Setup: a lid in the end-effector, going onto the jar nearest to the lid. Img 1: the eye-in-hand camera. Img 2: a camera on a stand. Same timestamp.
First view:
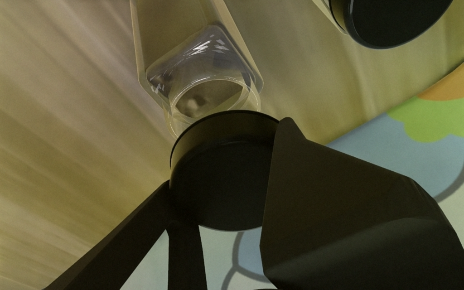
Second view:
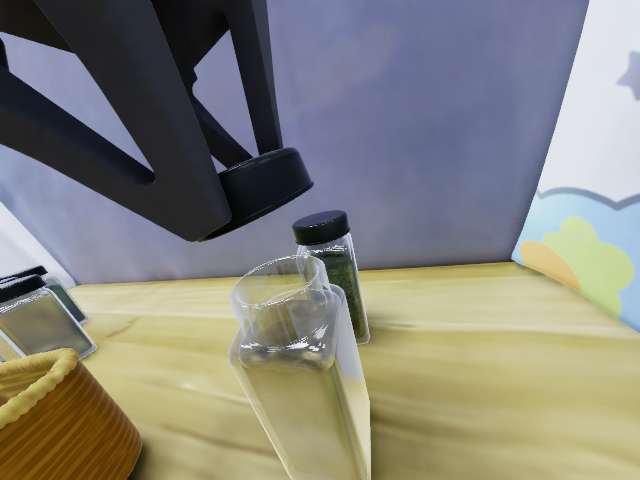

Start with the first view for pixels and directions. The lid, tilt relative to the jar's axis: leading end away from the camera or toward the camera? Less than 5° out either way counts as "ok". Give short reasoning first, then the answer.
If it were straight, the lid would be seen about 49° from end-on
It's seen about 42° from end-on
Its rear end leans 49 - 42 = 7° toward the camera, so its leading end points away from the camera
Answer: Away

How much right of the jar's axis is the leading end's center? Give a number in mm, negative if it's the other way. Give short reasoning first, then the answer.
Leading end at (235, 162), jar at (214, 115)
Gap along the axis ≈ 26.0 mm
Pushed straight on, it lands at (219, 113)
Its miss has a component of 5.0 px right
Scale that way ≈ 2.6 px/mm
Offset = 5.0 / 2.6 = 1.9 mm
Answer: 1.9

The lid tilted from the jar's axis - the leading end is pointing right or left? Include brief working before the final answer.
Leading end at (235, 162)
10 mm back along its center line: (237, 183)
If it were straight, that would be at (242, 185)
The difference has a component of 4.2 px left
At about 3.14 px/mm, that's 4.2 / 3.14 = 1.3 mm
Its rear end leans asin(1.3 / 10) = 7° that way, so its leading end points right
Answer: Right
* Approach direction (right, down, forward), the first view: [-0.23, -0.69, 0.69]
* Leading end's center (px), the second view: (259, 210)
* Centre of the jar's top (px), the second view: (277, 275)
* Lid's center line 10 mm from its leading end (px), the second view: (244, 183)
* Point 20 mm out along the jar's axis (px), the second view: (261, 227)
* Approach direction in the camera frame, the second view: [0.23, 0.92, 0.32]
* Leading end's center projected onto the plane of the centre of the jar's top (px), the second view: (280, 272)

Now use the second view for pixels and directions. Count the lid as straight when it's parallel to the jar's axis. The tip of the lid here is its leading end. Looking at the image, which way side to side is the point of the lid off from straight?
Right

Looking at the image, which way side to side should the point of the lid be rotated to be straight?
Left
